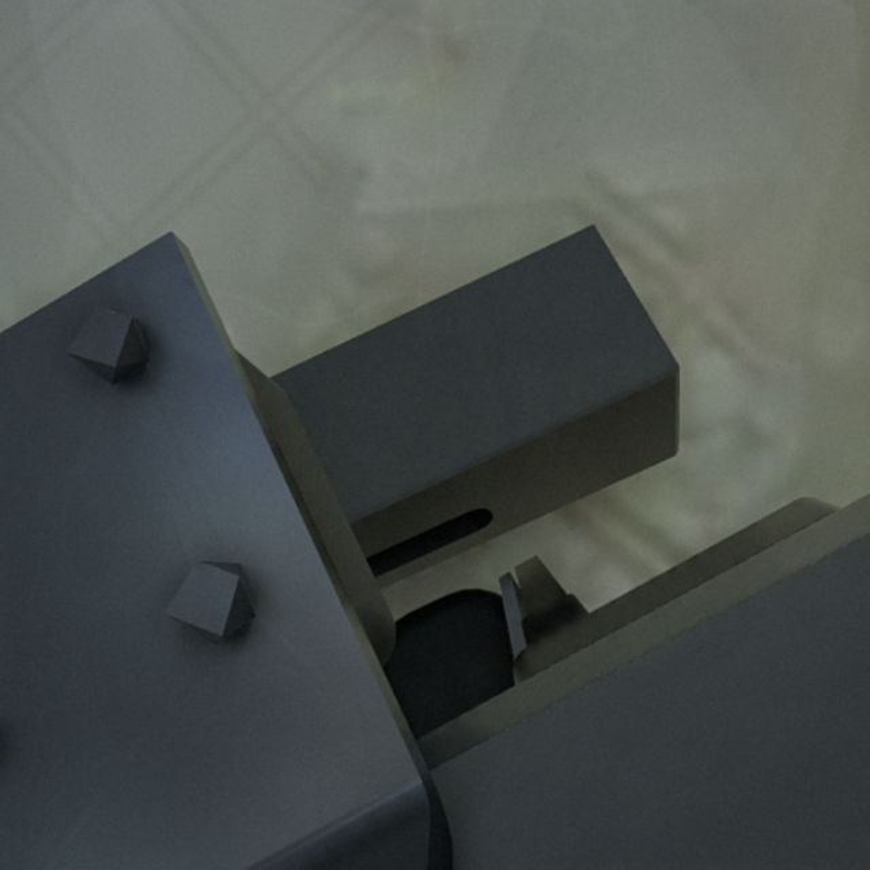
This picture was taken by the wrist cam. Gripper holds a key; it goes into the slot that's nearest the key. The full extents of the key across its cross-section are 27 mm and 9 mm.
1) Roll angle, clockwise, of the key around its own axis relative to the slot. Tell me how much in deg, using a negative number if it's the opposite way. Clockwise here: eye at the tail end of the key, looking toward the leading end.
+3.7
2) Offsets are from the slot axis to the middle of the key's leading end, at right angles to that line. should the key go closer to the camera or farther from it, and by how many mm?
closer to the camera, 8 mm
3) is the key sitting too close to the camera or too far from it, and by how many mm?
too far from the camera, 8 mm
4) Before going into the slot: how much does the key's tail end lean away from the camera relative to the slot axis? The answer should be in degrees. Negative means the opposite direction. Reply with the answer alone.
+5.3
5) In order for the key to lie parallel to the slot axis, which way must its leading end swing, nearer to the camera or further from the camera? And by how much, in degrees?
further, 5.3 deg
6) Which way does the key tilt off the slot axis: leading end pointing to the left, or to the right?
left
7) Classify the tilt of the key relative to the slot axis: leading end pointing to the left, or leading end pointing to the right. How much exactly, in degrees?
left, 2.3 deg
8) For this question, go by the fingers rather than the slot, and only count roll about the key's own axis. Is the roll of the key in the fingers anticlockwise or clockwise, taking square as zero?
clockwise
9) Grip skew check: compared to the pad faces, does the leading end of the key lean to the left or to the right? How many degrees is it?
right, 2.9 deg
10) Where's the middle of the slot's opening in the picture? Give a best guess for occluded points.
(413, 548)
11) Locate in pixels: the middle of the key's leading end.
(430, 603)
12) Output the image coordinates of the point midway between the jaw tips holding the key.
(449, 658)
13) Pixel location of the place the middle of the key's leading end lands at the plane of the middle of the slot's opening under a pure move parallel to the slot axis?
(415, 565)
